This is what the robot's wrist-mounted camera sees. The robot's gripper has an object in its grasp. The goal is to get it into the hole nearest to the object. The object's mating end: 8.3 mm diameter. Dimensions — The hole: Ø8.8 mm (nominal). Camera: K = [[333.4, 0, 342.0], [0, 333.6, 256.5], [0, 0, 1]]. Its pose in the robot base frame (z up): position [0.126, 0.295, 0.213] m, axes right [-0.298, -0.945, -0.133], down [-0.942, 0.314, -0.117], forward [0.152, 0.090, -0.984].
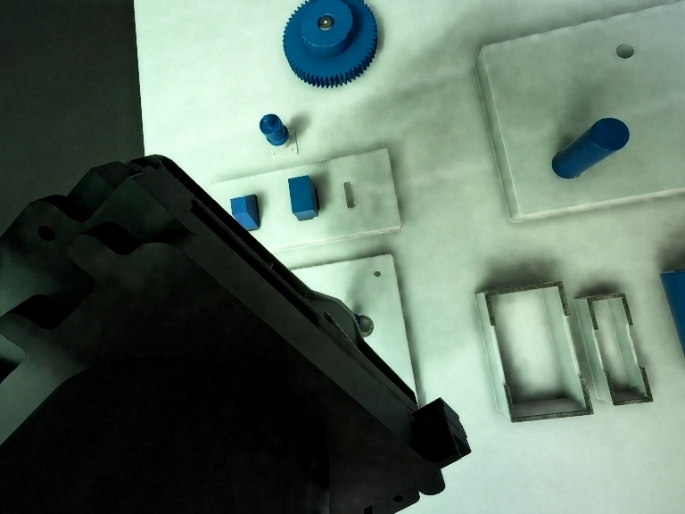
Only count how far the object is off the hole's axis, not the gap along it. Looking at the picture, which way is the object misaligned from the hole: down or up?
Up

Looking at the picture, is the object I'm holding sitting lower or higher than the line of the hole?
higher

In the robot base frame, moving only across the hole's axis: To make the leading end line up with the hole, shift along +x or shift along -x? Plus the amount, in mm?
5 mm -x

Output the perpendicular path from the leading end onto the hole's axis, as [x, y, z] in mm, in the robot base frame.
[-4.6, -3.4, 0.0]

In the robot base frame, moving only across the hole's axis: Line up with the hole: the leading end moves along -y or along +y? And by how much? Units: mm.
3 mm -y

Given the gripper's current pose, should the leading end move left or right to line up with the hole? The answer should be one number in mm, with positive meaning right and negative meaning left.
5

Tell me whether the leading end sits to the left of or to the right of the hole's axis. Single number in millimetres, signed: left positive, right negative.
5

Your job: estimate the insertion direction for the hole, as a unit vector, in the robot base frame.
[0.00, 0.00, -1.00]
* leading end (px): (354, 320)
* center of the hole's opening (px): (362, 326)
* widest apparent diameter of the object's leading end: 15 px
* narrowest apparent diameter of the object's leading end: 13 px
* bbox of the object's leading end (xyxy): [347, 313, 360, 328]
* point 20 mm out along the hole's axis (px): (359, 329)
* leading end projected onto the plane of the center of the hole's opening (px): (354, 320)
